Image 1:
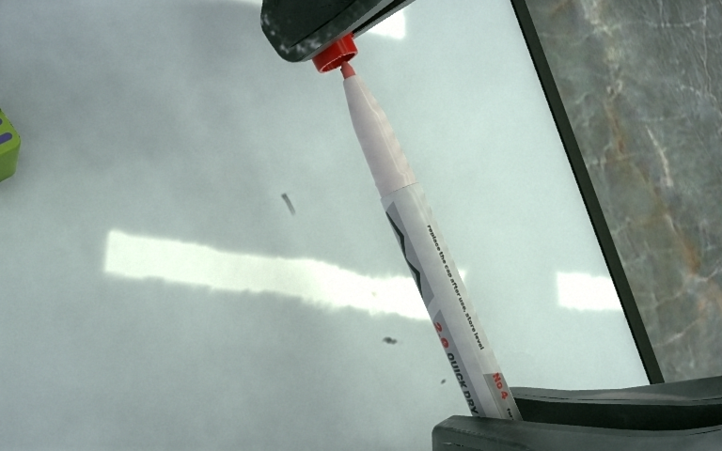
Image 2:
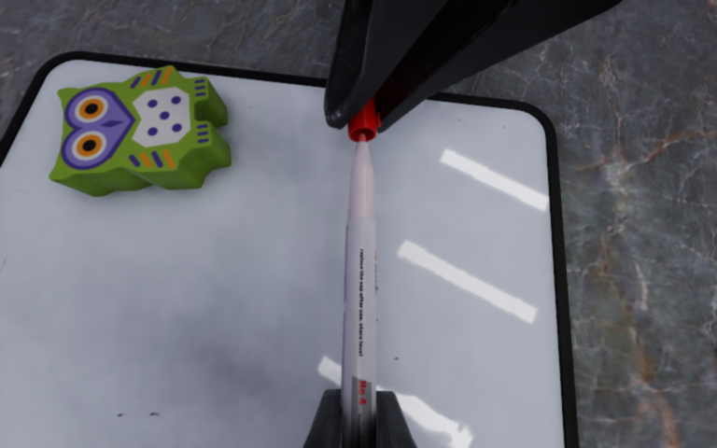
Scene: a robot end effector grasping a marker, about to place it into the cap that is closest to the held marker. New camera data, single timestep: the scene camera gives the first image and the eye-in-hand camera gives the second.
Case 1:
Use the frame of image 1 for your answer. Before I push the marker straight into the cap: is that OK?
No. Tilt the marker's tail end 4° to the right and 3° away from the viewer, pivoting on its leading end. Shift the marker 1.1 mm to the left and 2.0 mm away from the viewer. Then slide it straight in.
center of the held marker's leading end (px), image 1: (343, 62)
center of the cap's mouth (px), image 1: (338, 62)
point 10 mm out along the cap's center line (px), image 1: (357, 100)
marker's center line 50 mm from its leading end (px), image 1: (429, 260)
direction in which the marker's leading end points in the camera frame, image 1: [-0.39, -0.92, 0.06]
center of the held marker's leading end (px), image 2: (362, 133)
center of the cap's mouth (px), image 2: (362, 135)
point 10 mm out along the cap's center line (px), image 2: (364, 159)
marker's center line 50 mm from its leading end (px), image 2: (360, 274)
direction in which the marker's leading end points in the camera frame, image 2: [0.02, -0.97, 0.25]
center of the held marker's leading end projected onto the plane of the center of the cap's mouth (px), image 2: (362, 131)
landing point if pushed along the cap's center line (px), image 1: (341, 58)

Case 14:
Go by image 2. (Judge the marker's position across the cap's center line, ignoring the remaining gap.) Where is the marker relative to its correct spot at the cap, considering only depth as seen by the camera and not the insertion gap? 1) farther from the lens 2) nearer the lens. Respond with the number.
2
